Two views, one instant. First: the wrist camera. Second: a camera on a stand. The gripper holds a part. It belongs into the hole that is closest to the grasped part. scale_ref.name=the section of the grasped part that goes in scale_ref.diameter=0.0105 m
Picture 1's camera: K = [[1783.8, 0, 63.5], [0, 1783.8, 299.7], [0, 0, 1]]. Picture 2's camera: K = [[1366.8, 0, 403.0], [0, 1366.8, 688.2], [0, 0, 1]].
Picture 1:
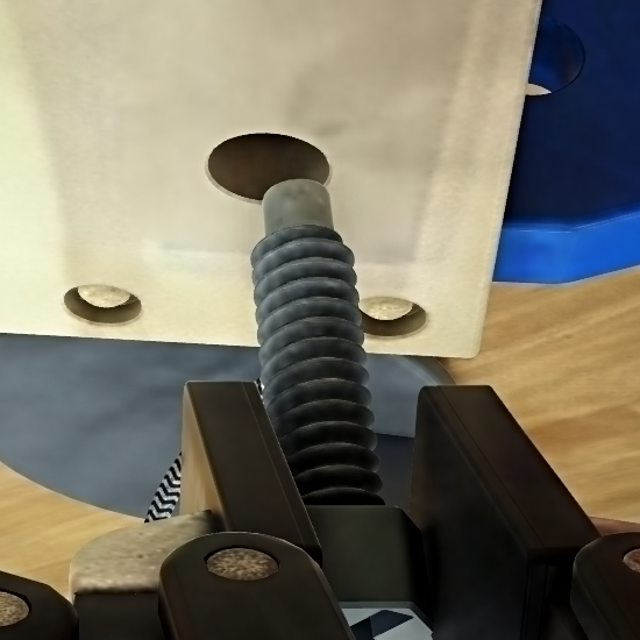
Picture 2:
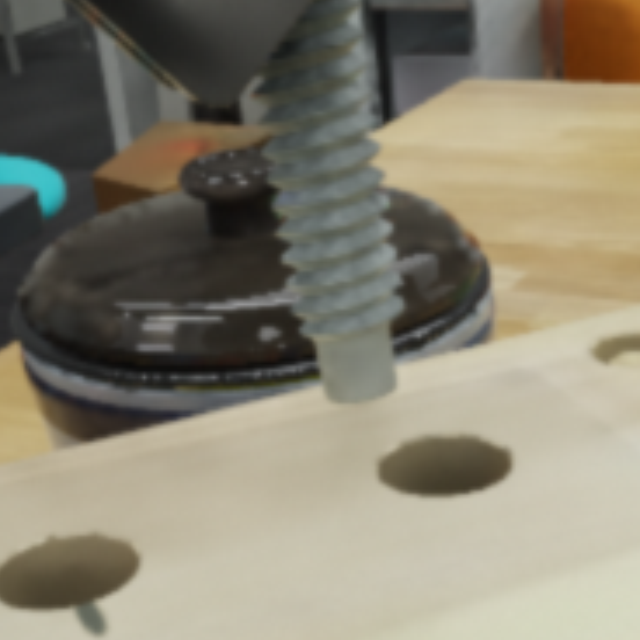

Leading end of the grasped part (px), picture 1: [295, 196]
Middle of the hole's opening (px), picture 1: [268, 170]
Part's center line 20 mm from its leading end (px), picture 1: [312, 353]
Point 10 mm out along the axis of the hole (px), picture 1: [262, 242]
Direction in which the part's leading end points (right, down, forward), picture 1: [-0.02, -0.85, 0.53]
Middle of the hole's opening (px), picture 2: [444, 463]
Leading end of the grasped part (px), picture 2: [362, 393]
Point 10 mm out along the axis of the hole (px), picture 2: [439, 372]
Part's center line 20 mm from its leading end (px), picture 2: [327, 187]
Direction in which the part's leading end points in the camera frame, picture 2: [0.15, 0.87, 0.47]
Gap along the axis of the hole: 8.2 mm
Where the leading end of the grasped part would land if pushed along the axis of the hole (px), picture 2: [368, 467]
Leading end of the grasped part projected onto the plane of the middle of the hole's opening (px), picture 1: [299, 135]
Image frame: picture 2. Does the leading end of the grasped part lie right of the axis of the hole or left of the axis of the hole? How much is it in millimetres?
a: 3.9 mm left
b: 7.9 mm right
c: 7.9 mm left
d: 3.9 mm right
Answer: c
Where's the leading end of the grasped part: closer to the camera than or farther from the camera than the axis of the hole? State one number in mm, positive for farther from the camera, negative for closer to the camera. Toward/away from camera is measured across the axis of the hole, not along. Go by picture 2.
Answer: 0.5
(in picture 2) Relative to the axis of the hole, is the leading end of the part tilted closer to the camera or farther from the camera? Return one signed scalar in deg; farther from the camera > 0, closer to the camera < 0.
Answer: -7
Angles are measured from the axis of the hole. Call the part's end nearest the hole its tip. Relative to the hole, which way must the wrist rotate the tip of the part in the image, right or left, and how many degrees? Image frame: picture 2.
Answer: Left, 4 degrees
